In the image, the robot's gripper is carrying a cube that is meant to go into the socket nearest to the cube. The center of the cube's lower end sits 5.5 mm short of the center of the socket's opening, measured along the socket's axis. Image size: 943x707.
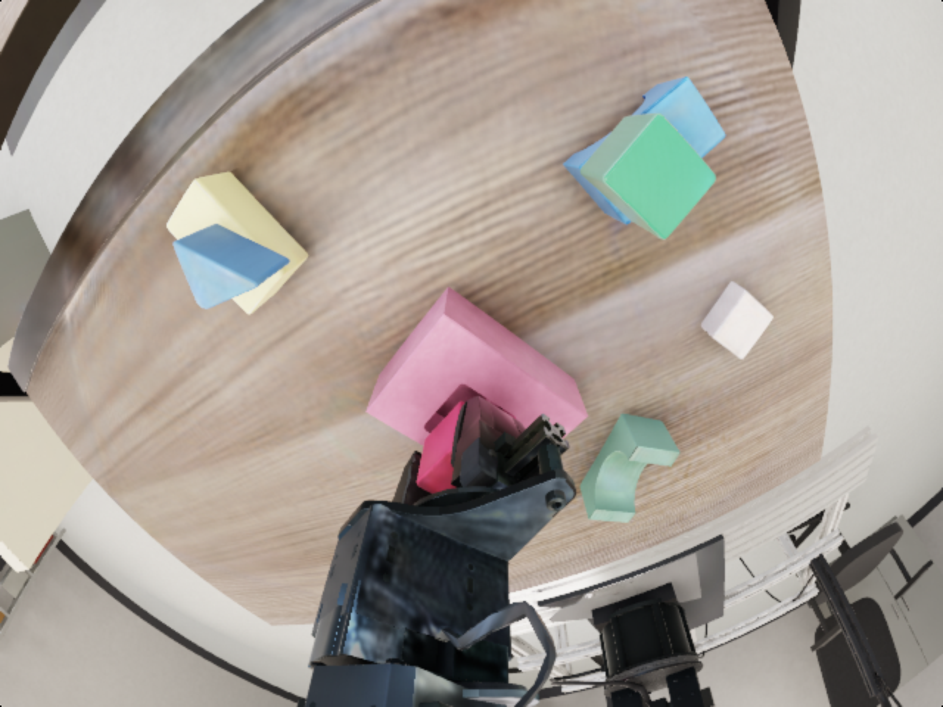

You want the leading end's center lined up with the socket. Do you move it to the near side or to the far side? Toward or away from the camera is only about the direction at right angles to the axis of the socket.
near side

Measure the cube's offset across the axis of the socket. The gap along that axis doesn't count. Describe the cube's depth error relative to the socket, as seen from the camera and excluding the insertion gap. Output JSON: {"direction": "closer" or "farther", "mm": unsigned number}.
{"direction": "farther", "mm": 3.2}

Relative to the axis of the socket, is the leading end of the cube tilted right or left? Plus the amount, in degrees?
1.1° right

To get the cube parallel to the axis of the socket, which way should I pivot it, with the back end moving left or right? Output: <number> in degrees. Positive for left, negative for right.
-1.1

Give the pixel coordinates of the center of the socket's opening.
[469, 424]

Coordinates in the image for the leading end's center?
[468, 437]

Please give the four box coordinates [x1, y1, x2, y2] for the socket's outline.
[420, 382, 520, 459]
